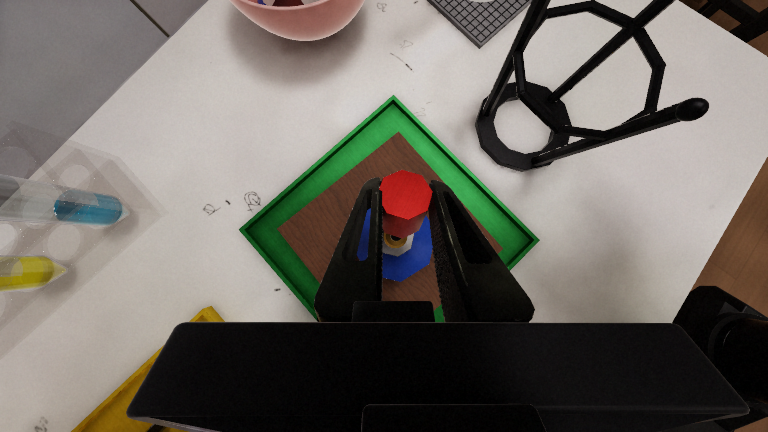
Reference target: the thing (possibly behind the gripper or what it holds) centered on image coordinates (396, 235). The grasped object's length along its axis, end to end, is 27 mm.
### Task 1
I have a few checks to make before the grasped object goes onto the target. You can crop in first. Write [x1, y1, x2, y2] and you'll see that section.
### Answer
[360, 170, 460, 270]
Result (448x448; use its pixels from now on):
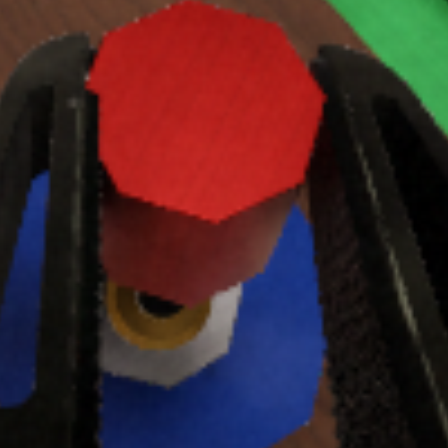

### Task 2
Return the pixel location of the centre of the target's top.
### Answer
[162, 292]

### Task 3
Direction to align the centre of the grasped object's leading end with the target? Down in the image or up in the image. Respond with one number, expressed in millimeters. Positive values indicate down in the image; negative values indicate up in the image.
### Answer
10

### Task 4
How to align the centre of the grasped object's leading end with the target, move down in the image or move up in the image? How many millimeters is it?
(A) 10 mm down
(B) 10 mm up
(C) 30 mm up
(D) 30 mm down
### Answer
A

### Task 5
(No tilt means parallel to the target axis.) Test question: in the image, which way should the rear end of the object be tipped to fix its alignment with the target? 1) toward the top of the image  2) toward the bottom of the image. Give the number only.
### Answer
2

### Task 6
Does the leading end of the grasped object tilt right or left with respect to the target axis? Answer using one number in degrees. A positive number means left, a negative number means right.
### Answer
1

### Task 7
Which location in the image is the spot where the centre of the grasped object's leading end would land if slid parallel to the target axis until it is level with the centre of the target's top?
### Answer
[170, 224]

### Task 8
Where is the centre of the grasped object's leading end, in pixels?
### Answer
[179, 207]
